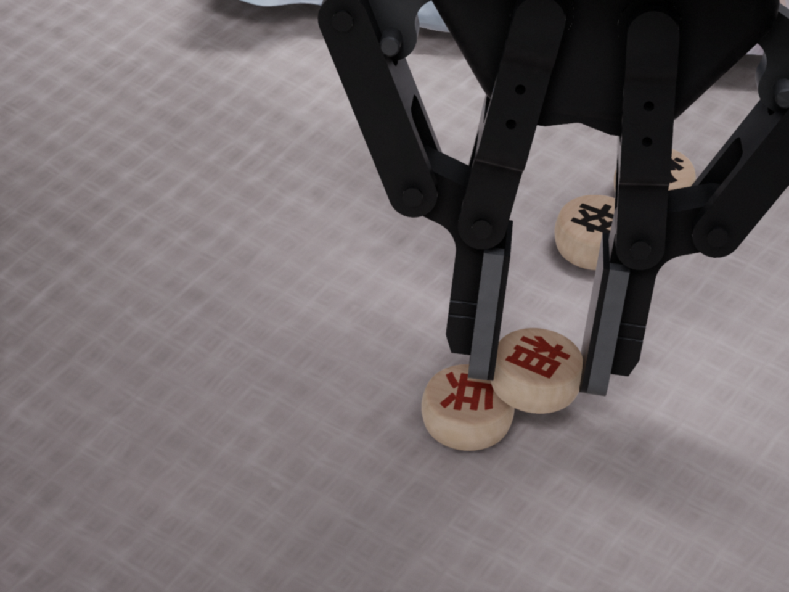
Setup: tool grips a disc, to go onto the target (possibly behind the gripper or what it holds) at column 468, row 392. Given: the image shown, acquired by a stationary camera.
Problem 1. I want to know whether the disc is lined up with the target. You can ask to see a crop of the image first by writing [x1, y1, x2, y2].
[360, 230, 680, 550]
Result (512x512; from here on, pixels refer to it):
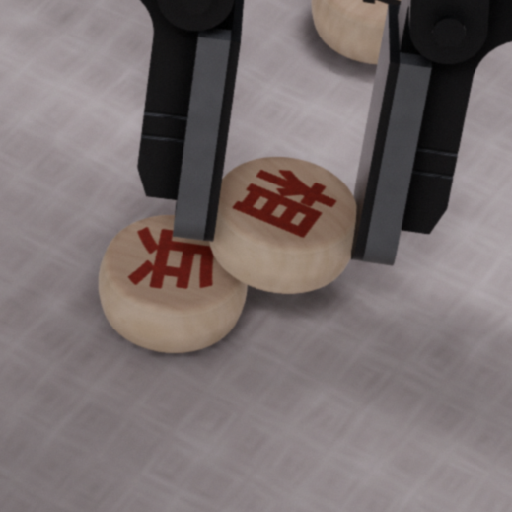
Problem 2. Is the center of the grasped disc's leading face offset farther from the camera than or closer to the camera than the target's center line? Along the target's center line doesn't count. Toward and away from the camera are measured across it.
farther
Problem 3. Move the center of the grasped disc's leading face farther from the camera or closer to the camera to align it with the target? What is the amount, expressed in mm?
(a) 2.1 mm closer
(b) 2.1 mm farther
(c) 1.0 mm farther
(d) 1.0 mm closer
a
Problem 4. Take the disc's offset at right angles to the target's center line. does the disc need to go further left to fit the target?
yes
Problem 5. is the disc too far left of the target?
no
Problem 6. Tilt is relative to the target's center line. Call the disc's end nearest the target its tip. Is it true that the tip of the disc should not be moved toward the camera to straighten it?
Yes
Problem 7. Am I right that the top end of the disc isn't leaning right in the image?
No
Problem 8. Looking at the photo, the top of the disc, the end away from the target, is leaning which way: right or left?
right
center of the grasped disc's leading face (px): (278, 248)
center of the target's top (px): (174, 260)
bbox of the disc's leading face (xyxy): [207, 201, 349, 297]
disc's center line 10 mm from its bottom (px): (286, 203)
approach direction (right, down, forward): [-0.03, 0.74, 0.67]
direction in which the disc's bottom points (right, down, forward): [-0.08, 0.77, 0.64]
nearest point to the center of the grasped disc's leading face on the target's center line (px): (175, 248)
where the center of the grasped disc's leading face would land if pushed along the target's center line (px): (277, 260)
